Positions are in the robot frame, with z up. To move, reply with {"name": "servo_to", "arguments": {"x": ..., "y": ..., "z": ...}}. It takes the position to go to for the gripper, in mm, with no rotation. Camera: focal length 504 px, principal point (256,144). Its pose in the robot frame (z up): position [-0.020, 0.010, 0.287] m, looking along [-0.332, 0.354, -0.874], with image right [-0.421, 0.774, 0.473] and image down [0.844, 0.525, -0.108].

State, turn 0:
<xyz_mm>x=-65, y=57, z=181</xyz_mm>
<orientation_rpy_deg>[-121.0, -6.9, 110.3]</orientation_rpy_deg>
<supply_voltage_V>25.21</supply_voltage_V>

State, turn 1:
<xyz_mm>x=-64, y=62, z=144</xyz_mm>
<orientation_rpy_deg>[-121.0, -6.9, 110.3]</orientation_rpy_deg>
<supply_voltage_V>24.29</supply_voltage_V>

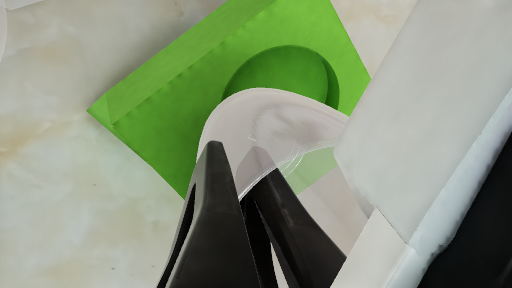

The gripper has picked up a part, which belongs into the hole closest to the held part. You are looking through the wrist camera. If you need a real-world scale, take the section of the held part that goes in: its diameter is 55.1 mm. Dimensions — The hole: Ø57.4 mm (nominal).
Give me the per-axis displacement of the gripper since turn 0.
x=1, y=5, z=-37
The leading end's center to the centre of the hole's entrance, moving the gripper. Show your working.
Now at x=-64, y=62, z=144
Move by x=-18, y=3, z=5
x: -64 - 18 = -82
y: 62 + 3 = 65
z: 144 + 5 = 149
=> {"name": "servo_to", "arguments": {"x": -82, "y": 65, "z": 149}}
